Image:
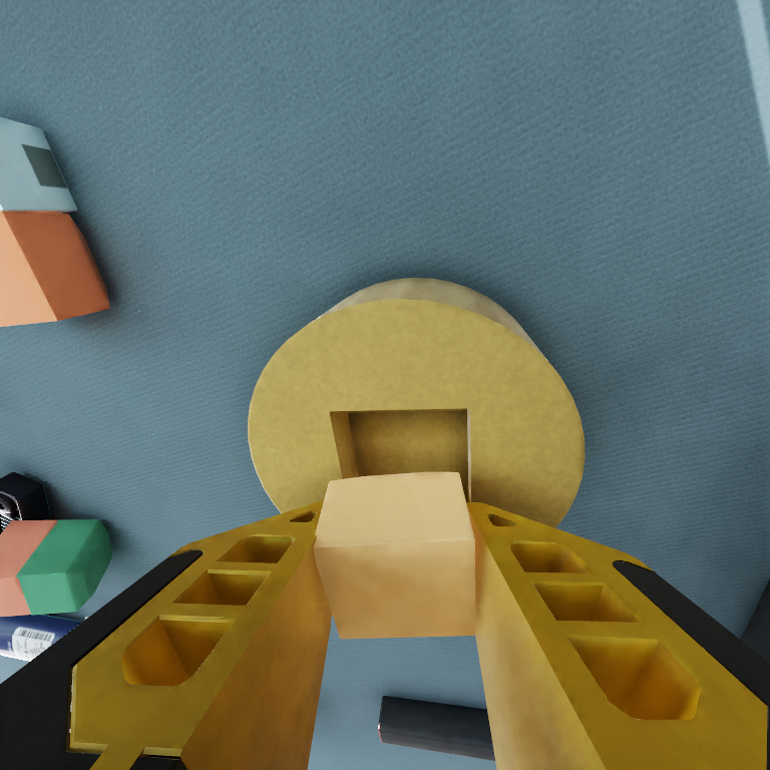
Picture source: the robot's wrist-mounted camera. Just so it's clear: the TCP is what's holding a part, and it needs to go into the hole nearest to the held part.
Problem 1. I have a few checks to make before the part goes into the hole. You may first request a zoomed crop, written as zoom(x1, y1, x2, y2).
zoom(300, 350, 580, 630)
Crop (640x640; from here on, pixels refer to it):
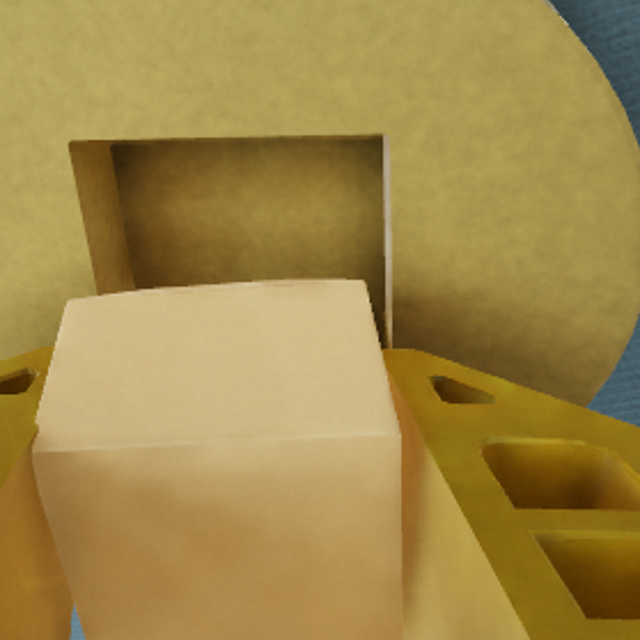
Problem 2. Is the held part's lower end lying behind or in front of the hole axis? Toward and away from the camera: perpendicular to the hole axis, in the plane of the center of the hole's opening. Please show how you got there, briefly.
Leading end at (228, 364), hole at (236, 270)
Gap along the axis ≈ 5.5 mm
Pushed straight in, it lands at (233, 333)
Its miss has a component of 62.4 px away from the viewer
Scale that way ≈ 6.21 px/mm
Offset = 62.4 / 6.21 = 10.0 mm
Answer: behind
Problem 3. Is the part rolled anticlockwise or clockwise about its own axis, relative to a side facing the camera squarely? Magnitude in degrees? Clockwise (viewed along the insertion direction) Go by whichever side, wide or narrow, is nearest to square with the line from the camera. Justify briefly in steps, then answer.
Across its leading end, its midline runs from (118, 371) to (341, 357)
Square to the camera, that would run from (116, 362) to (341, 366)
So it's rolled about 6° anticlockwise
Answer: anticlockwise, 6 degrees
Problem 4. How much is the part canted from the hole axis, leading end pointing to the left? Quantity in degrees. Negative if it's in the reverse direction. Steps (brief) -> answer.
Leading end at (228, 364)
20 mm back along its center line: (228, 519)
If it were straight, that would be at (204, 513)
The difference has a component of 25.1 px to the right
At about 10.15 px/mm, that's 25.1 / 10.15 = 2.5 mm
Its rear end leans asin(2.5 / 20) = 7° that way, so its leading end points to the left
Answer: 7
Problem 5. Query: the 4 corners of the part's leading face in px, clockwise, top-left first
(98, 285), (336, 268), (346, 436), (135, 447)
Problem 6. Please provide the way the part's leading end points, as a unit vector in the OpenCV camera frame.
[0.04, -0.44, 0.90]
